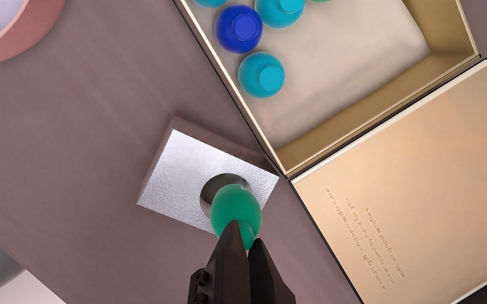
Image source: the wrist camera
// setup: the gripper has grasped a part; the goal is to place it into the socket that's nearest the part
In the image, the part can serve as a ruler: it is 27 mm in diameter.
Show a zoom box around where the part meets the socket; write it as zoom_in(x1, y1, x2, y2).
zoom_in(170, 140, 300, 270)
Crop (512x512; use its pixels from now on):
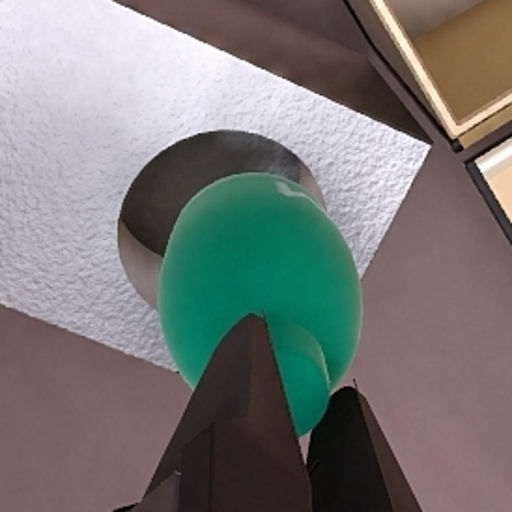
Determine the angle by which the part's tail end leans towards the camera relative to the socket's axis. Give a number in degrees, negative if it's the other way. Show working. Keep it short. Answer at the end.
If it were straight, the part would be seen about 23° from end-on
It's seen about 26° from end-on
Its tail end leans 26 - 23 = 3° further from the camera, so its leading end points nearer to the camera
Answer: -3
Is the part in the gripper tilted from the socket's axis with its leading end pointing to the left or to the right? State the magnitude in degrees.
right, 5°
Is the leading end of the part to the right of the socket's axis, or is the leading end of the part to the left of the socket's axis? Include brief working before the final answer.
Leading end at [251, 244], socket at [223, 231]
Gap along the axis ≈ 2.3 mm
Pushed straight in, it lands at [249, 238]
Its miss has a component of 22.6 px to the right
Scale that way ≈ 6.95 px/mm
Offset = 22.6 / 6.95 = 3.3 mm
Answer: right
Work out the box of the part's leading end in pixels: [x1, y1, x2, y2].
[170, 169, 331, 316]
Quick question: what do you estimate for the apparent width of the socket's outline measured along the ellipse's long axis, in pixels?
213 px
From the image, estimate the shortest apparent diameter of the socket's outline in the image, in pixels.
197 px
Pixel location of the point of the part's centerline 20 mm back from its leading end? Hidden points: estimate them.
[262, 312]
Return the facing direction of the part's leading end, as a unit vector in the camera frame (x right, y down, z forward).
[-0.09, -0.32, 0.94]
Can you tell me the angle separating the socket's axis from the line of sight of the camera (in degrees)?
22°
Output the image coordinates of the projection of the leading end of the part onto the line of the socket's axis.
[225, 237]
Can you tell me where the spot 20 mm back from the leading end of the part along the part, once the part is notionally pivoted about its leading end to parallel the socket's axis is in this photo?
[271, 301]
